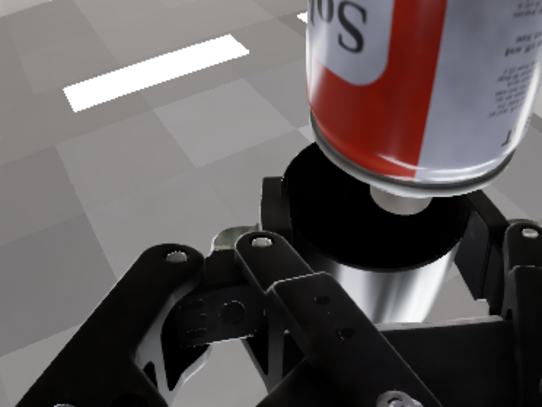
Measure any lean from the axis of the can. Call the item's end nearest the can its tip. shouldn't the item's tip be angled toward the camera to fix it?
no

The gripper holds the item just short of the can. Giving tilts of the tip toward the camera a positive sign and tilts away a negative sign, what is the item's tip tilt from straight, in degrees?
+2°

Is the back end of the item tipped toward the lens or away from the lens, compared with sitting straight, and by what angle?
Away from the lens, 2°

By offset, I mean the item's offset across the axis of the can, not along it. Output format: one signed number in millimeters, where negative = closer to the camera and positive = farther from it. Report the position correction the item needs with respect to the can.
-2.0

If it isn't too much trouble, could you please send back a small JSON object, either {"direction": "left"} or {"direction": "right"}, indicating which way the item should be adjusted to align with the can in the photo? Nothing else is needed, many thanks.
{"direction": "right"}

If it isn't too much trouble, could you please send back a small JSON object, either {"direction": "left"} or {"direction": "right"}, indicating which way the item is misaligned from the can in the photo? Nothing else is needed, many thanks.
{"direction": "left"}

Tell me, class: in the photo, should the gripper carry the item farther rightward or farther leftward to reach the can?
It should carry it farther rightward.
